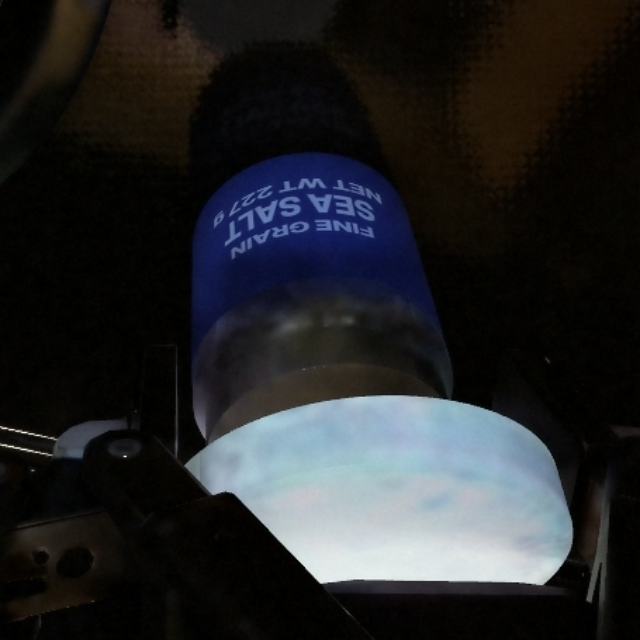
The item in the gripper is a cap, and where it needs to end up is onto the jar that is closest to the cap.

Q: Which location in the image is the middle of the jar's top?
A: [330, 452]
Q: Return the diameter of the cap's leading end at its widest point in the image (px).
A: 394
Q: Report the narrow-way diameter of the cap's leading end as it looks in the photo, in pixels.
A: 188
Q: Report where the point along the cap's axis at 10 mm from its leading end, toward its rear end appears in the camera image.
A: [364, 561]
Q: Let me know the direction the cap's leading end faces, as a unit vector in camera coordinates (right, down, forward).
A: [-0.02, -0.75, 0.66]
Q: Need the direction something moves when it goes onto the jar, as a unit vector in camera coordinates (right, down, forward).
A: [-0.03, -0.66, 0.75]
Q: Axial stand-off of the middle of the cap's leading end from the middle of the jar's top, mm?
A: 39 mm
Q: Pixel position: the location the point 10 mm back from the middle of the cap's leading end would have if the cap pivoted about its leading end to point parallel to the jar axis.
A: [365, 558]
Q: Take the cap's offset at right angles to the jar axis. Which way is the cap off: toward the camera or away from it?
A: Toward the camera, 35 mm.
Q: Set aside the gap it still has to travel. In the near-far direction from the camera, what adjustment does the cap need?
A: Move it farther from the camera.
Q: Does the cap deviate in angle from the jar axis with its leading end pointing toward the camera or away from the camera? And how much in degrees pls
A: 7 degrees toward
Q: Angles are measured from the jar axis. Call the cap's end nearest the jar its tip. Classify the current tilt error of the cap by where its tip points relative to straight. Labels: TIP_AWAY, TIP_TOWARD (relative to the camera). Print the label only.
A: TIP_TOWARD
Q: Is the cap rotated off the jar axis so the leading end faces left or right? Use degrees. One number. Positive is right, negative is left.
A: 2
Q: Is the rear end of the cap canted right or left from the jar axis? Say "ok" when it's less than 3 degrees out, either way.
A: ok
